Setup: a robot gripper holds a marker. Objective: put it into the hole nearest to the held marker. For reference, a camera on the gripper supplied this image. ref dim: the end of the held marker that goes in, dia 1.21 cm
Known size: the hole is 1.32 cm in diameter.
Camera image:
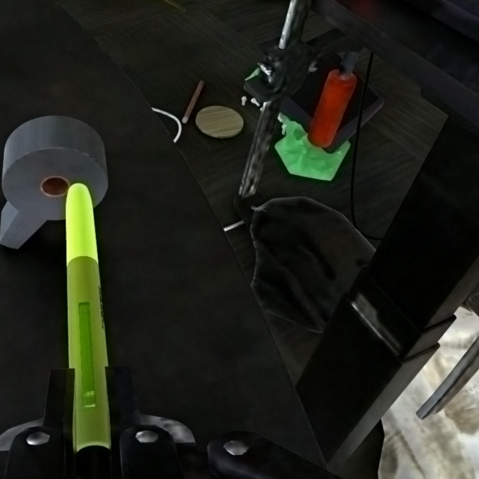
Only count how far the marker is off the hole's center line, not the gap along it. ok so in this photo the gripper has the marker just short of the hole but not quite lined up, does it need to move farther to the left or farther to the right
farther to the left
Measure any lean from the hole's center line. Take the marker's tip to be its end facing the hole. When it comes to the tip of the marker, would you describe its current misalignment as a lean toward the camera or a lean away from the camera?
Away
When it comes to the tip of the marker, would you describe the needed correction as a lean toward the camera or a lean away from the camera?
Toward
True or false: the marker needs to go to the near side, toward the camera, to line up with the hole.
False
